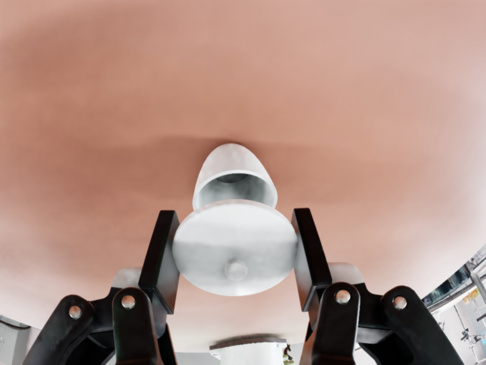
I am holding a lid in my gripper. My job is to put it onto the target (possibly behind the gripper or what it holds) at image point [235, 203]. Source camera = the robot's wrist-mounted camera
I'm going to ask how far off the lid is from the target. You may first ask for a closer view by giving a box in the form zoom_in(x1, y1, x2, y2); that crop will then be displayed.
zoom_in(140, 140, 320, 320)
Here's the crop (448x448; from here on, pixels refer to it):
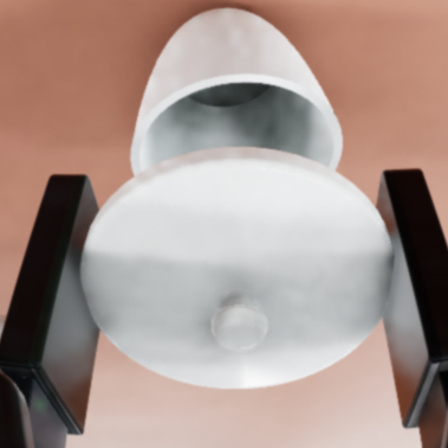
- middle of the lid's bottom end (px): (238, 277)
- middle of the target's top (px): (238, 159)
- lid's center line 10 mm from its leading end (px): (239, 321)
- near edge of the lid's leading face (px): (222, 144)
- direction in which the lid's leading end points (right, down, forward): [-0.04, -0.45, 0.89]
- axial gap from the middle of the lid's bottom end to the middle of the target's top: 29 mm
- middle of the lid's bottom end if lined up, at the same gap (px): (255, 283)

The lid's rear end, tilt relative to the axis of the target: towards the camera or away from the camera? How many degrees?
towards, 14.5°

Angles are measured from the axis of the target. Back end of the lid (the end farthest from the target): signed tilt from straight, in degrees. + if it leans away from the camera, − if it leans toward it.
-14.5°

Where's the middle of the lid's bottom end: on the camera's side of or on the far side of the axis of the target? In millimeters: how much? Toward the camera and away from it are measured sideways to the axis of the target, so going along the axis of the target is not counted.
camera's side, 3 mm

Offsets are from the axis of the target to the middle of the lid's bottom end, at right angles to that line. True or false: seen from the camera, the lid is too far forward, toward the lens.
True

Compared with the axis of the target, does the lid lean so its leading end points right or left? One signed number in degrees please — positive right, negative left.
+3.2

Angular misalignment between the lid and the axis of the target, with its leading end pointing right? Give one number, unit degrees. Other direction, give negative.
+3.2

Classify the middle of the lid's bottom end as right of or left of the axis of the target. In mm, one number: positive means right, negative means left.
-3

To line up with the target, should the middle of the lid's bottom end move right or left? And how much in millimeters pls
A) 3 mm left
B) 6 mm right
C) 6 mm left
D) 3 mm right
D
